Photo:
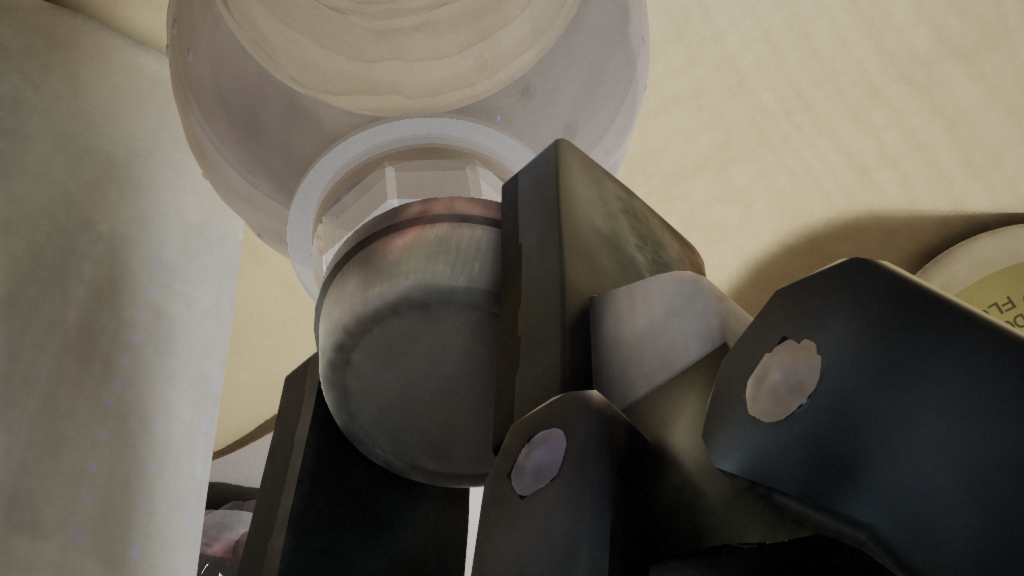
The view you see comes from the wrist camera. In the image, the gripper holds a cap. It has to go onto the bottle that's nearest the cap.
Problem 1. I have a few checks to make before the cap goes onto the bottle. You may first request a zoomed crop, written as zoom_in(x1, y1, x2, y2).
zoom_in(150, 70, 650, 570)
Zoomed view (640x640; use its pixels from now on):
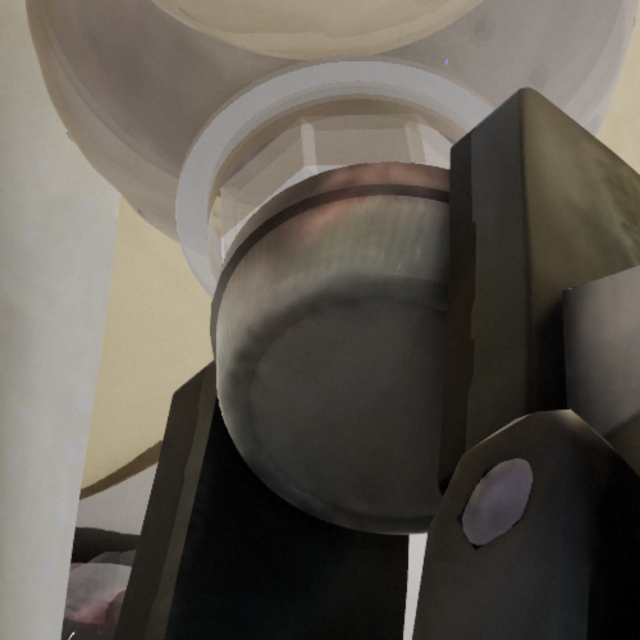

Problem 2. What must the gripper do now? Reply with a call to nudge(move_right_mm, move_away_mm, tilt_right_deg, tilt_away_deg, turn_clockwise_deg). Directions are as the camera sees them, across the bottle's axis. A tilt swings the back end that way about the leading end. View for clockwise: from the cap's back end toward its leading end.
nudge(-2.6, -0.3, 8, 4, 0)
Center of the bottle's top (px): (363, 280)
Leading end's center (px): (400, 322)
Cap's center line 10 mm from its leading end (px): (391, 403)
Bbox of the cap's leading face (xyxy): [216, 162, 584, 460]
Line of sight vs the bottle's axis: 39°
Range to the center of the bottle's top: 12.5 cm
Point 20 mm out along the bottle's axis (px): (381, 453)
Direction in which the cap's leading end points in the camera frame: [0.03, -0.58, 0.81]
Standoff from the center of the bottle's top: 5.5 mm
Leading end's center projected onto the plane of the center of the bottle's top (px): (394, 279)
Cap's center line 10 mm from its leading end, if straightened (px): (411, 408)
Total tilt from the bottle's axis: 9°
